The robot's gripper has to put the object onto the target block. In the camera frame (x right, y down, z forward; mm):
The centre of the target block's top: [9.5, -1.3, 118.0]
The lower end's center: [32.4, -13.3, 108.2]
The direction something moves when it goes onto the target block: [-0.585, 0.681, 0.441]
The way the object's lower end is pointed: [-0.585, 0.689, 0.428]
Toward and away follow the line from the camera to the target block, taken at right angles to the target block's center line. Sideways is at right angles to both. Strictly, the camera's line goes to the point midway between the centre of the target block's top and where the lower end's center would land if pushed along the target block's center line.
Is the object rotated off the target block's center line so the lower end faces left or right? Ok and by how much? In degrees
0°
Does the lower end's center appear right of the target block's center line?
Yes
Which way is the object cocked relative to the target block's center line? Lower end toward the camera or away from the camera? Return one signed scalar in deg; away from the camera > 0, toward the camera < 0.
-1
